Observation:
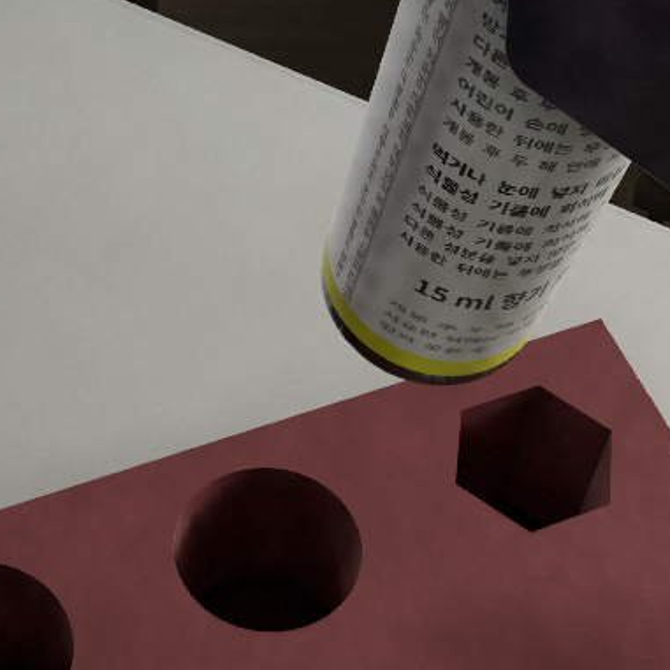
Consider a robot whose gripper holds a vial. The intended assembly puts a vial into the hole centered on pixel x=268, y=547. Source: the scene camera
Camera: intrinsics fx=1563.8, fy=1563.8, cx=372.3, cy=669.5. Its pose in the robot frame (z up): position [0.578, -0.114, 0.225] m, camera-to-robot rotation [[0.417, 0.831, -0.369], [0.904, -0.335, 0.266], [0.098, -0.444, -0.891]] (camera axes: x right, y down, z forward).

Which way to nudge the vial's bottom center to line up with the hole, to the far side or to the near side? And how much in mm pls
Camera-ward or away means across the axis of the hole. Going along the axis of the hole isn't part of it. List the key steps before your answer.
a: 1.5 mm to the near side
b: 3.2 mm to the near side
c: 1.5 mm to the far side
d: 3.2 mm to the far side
Bottom at x=425, y=293, hole at x=268, y=547
Gap along the axis ≈ 51.6 mm
Pushed straight in, it lands at x=377, y=542
Its miss has a component of 20.4 px to the far side
Scale that way ≈ 6.31 px/mm
Offset = 20.4 / 6.31 = 3.2 mm
=> b

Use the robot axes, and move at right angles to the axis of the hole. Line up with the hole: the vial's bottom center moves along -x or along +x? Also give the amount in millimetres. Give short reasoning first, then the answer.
Move right ≈ -14.6 mm, along [0.51, 0.86, 0.00]
Move to the far side ≈ -3.2 mm, along [-0.86, 0.51, 0.00]
x: -14.6 × 0.51 + -3.2 × -0.86 = -4.7 mm
=> 4.7 mm -x

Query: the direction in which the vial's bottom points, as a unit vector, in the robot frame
[-0.17, -0.06, -0.98]

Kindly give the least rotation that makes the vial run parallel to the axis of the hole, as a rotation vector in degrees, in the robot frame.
[3, -10, 0]

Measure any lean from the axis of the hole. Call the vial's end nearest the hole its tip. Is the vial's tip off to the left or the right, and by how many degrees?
The left, 8°

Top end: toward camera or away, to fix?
away
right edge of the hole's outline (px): x=362, y=560
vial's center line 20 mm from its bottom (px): x=478, y=180
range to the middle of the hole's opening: 21.3 cm
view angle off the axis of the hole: 31 deg
